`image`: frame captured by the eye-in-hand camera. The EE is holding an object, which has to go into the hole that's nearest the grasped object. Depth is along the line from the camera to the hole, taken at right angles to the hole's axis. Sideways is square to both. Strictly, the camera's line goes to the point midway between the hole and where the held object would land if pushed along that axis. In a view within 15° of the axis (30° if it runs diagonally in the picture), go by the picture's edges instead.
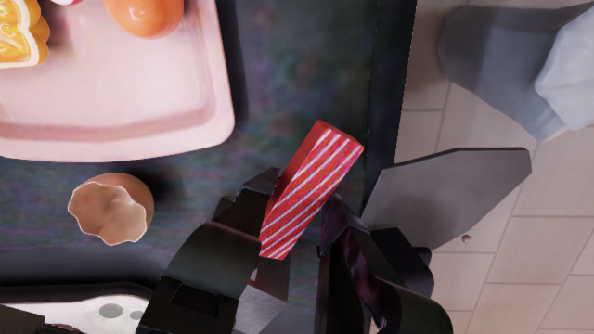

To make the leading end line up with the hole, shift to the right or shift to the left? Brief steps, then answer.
Leading end at (261,250), hole at (235,263)
Gap along the axis ≈ 12.6 mm
Pushed straight in, it lands at (249,264)
Its miss has a component of 11.8 px to the right
Scale that way ≈ 1.87 px/mm
Offset = 11.8 / 1.87 = 6.3 mm
=> Left

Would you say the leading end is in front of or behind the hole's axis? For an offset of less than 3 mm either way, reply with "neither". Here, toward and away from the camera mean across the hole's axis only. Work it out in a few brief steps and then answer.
Leading end at (261,250), hole at (235,263)
Gap along the axis ≈ 12.6 mm
Pushed straight in, it lands at (249,264)
Its miss has a component of 8.2 px away from the viewer
Scale that way ≈ 1.39 px/mm
Offset = 8.2 / 1.39 = 5.9 mm
=> Behind

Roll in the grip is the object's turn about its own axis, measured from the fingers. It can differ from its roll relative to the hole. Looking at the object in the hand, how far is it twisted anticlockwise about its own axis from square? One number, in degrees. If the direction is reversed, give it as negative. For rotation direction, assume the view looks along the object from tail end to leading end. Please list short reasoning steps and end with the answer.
Across its leading end, its midline runs from (240,245) to (280,253)
Square in the fingers, that would run from (240,240) to (281,259)
So it's rolled about 19° anticlockwise
=> 19

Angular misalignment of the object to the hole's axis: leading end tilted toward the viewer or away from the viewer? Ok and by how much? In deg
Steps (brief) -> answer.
Leading end at (261,250)
50 mm back along its center line: (313,175)
If it were straight, that would be at (314,183)
The difference has a component of 6.4 px away from the viewer
At about 0.91 px/mm, that's 6.4 / 0.91 = 7.0 mm
Its tail end leans asin(7.0 / 50) = 8° that way, so its leading end points toward the viewer
=> Toward, 8°

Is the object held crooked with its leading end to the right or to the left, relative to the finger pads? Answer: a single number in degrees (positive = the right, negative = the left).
-6

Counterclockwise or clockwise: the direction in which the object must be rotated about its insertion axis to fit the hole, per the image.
clockwise

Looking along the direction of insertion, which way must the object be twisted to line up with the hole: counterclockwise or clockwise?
clockwise
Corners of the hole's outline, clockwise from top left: (216,245), (258,265), (254,281), (210,260)
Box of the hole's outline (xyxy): [210, 245, 258, 281]
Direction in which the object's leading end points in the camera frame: [-0.53, 0.80, 0.29]
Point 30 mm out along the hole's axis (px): (263,226)
